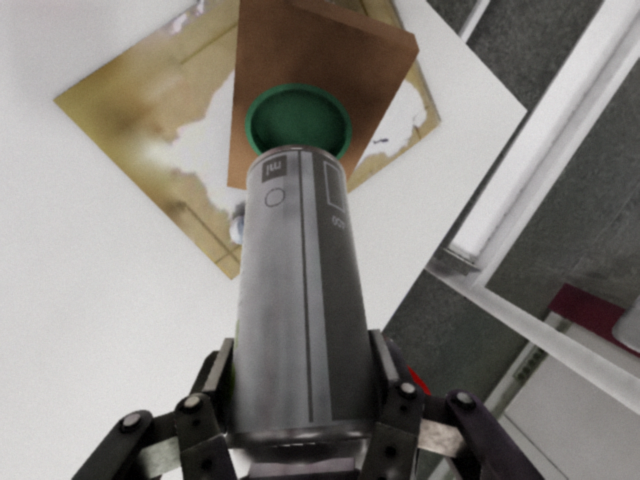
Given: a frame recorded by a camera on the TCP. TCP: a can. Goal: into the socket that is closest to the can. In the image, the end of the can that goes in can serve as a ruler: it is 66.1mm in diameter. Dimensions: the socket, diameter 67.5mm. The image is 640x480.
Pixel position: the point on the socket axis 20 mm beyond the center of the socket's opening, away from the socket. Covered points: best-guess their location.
[297, 154]

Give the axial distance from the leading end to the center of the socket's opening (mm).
36.7 mm

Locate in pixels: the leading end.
[296, 183]

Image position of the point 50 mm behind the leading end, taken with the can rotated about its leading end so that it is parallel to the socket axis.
[292, 247]

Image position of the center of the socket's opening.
[298, 134]

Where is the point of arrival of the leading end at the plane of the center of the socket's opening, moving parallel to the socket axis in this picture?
[299, 146]

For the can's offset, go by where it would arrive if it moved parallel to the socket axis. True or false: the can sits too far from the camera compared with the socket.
True

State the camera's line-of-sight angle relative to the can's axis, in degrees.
47°

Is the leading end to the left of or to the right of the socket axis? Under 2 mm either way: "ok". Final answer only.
ok

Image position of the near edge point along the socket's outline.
[301, 89]

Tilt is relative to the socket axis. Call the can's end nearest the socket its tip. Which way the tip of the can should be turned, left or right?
It should be turned to the right.

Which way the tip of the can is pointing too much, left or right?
It points too much to the left.

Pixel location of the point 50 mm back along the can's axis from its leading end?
[299, 247]

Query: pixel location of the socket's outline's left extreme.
[250, 129]

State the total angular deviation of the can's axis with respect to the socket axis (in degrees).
4°
